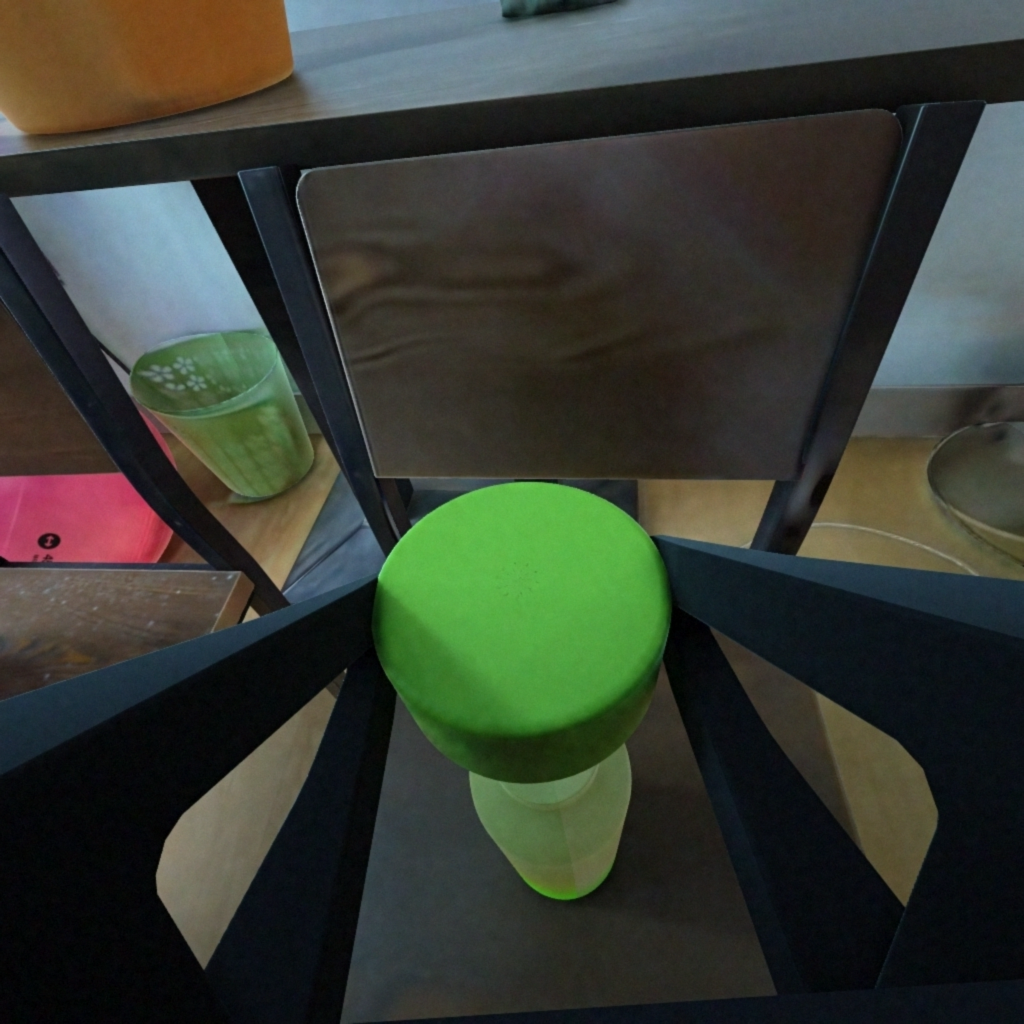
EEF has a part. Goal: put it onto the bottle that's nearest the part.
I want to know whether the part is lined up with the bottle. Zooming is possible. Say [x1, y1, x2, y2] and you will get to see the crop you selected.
[290, 420, 850, 980]
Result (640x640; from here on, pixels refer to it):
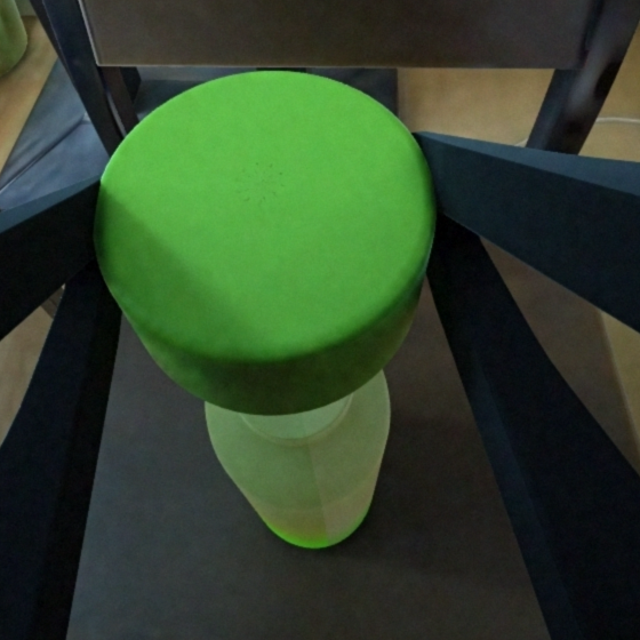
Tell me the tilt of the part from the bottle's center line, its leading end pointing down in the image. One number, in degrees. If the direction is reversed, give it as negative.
+3
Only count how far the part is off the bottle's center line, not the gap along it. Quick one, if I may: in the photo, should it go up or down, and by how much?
Up, 13.9 mm
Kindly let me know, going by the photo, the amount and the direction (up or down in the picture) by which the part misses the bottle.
Down, 13.9 mm
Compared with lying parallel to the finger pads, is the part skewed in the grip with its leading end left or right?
Right
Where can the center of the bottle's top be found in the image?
[289, 366]
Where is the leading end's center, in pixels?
[272, 260]
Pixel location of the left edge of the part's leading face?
[131, 266]
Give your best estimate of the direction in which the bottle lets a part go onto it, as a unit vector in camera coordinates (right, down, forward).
[0.11, 0.65, 0.75]
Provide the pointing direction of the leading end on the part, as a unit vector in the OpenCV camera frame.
[0.10, 0.69, 0.72]
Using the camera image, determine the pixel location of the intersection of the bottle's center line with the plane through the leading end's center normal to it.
[253, 190]
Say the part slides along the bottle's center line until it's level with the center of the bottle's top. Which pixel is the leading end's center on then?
[301, 414]
